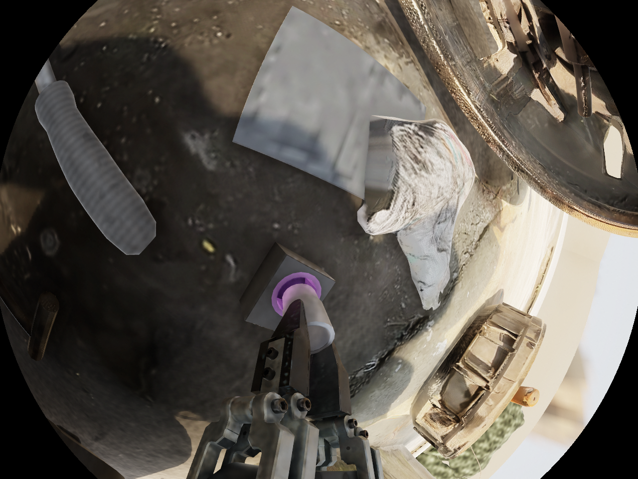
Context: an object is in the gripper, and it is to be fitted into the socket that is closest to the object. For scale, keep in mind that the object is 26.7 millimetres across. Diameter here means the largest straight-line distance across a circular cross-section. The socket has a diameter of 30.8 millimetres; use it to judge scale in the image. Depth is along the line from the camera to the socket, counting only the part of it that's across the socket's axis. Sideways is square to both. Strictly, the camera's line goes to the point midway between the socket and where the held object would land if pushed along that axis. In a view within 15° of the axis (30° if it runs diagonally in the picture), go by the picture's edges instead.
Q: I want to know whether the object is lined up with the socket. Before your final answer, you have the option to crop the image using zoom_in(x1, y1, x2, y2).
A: zoom_in(230, 230, 360, 360)
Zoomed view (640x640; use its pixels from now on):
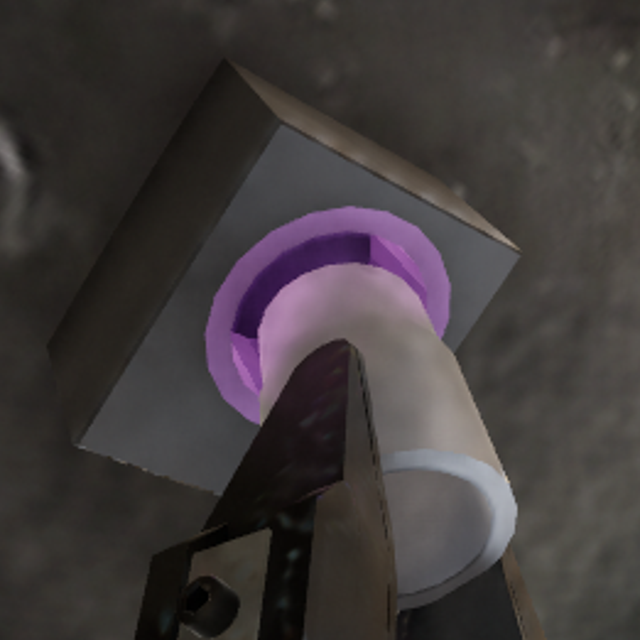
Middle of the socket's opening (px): (332, 326)
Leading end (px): (342, 334)
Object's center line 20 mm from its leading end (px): (368, 425)
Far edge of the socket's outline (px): (379, 390)
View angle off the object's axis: 37°
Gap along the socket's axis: 6.9 mm
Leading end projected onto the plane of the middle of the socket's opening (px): (325, 311)
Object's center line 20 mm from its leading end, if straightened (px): (399, 411)
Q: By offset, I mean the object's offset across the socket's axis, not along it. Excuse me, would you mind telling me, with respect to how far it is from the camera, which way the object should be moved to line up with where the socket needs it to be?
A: Farther from the camera
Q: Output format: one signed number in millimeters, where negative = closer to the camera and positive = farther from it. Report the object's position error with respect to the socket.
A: -3.0
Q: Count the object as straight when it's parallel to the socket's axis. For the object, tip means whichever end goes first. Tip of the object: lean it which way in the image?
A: Left
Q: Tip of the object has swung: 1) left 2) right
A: 2
